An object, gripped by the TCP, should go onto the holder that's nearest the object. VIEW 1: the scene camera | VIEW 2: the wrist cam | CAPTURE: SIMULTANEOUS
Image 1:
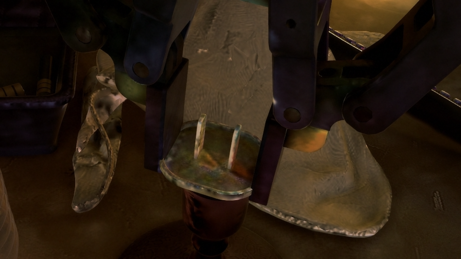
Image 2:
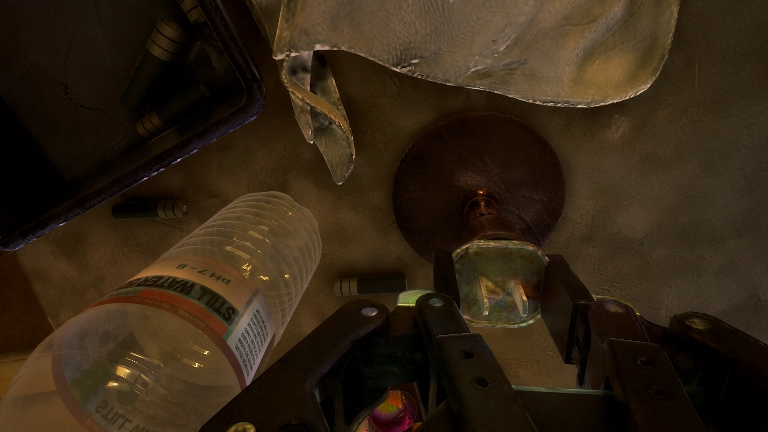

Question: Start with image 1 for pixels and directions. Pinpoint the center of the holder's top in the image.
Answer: [218, 170]
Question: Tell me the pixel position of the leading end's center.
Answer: [214, 160]
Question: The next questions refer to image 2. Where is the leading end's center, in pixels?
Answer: [496, 282]
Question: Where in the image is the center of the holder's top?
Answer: [498, 269]
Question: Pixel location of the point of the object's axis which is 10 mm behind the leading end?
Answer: [501, 296]
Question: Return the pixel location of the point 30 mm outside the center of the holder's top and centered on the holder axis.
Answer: [512, 311]
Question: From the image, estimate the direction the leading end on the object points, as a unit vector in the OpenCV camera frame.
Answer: [0.07, -0.34, 0.94]
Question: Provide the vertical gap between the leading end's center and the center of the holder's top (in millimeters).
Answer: 7 mm
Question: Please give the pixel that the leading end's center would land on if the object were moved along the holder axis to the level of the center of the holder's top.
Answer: [494, 274]
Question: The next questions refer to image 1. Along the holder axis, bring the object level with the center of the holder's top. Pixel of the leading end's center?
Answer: [212, 173]
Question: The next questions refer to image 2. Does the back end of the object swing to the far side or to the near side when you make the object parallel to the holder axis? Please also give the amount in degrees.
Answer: near side, 1 degree
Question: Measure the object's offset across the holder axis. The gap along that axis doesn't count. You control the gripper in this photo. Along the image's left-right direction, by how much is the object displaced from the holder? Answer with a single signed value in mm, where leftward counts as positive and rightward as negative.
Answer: +2 mm
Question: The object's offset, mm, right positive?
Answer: -2 mm
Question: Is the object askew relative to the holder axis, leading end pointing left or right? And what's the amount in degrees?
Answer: left, 1 degree
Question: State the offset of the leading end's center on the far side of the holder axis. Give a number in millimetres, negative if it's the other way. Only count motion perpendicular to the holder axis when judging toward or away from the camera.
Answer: 2
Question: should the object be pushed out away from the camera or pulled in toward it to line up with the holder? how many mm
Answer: pulled in toward the camera, 2 mm
